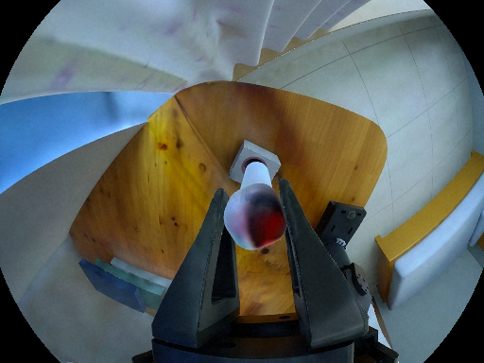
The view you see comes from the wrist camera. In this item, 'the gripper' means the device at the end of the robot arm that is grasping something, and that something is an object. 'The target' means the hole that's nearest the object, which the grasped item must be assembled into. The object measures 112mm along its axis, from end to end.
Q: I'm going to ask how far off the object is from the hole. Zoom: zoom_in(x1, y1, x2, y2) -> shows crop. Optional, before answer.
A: zoom_in(190, 110, 310, 230)
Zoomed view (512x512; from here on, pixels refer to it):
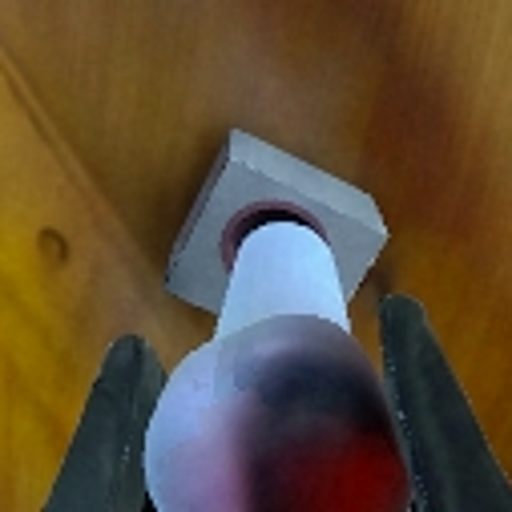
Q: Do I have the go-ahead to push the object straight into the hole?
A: Not yet. Tilt the object's rear end 10° farther from the camera, pivoting on its leading end. Shift the object 2.4 mm left and 5.0 mm farther from the camera. Then push it straight in.
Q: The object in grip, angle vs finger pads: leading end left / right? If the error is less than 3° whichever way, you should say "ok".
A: ok
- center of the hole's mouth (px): (274, 250)
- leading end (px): (285, 268)
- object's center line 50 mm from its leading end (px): (287, 334)
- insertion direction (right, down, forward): [0.04, -0.44, 0.90]
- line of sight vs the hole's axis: 22°
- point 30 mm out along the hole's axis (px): (277, 296)
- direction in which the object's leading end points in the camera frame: [0.08, -0.29, 0.96]
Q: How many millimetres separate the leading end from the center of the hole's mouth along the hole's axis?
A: Hard to tell from this far: about 21 to 43 mm. A closer look would settle it.
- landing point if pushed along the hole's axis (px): (282, 233)
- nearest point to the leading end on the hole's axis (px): (277, 288)
